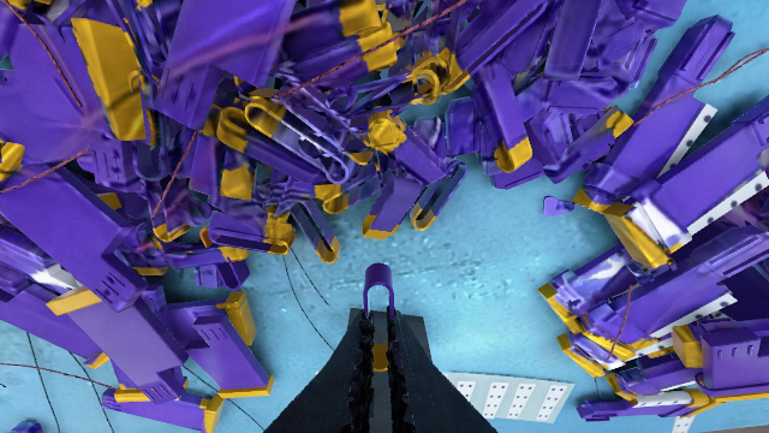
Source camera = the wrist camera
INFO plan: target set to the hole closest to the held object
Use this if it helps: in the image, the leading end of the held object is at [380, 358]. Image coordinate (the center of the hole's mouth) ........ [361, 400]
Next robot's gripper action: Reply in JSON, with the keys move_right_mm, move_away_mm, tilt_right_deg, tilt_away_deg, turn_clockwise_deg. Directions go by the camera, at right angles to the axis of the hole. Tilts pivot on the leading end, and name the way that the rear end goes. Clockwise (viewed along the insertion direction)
{"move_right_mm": -3.5, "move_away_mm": 2.4, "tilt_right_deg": 10, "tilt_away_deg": 2, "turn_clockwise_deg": 0}
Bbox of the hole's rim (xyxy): [347, 385, 374, 417]
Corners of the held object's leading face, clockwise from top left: [371, 346], [388, 346], [389, 372], [370, 372]
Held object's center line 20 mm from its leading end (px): [379, 318]
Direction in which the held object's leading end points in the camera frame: [0.01, 0.93, 0.37]
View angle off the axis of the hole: 32°
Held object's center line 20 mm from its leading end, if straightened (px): [389, 319]
